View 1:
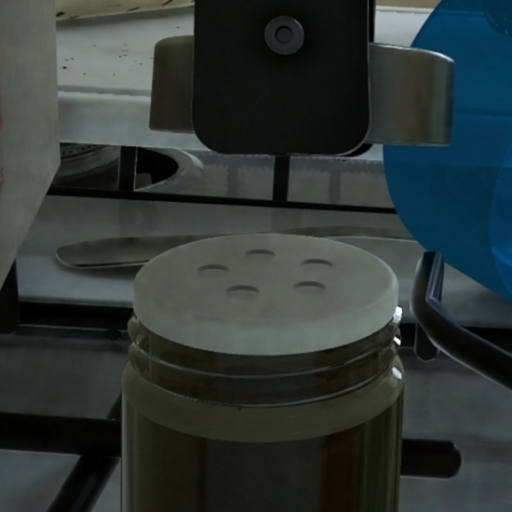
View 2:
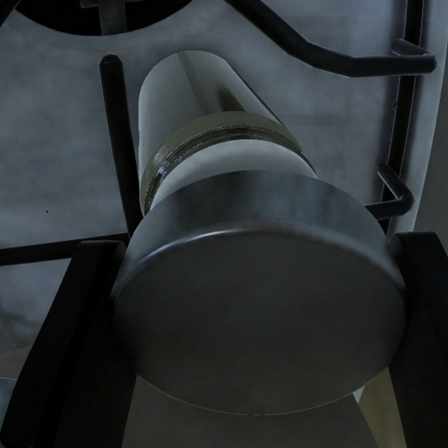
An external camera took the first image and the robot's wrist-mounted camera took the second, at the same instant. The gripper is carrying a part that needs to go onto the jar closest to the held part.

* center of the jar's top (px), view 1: (268,273)
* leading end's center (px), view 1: (302,138)
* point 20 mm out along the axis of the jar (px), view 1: (271,144)
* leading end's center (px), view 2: (258,286)
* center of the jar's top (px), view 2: (242,232)
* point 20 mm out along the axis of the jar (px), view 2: (269,298)
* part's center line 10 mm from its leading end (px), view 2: (259,332)
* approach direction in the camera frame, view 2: [-0.25, -0.49, 0.83]
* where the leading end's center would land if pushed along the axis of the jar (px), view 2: (232,217)
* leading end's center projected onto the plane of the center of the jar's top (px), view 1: (297,269)
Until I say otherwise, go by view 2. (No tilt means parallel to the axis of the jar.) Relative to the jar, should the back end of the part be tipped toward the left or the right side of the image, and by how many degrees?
Toward the right side, 14 degrees
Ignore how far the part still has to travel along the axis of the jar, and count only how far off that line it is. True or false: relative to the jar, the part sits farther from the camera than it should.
False
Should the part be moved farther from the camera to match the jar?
Yes
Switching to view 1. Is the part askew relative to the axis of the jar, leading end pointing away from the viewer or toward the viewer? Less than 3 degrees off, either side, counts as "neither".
toward
